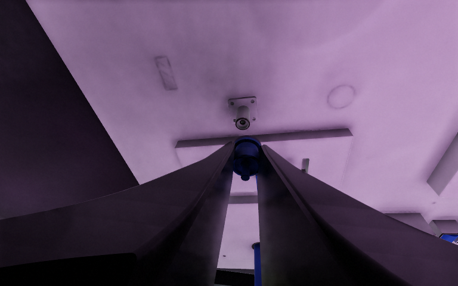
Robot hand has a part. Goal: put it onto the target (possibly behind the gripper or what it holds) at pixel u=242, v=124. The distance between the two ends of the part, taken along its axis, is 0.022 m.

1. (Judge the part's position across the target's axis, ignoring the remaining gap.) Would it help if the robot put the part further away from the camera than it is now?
No

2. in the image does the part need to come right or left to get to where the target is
left

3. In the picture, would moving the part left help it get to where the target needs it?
Yes
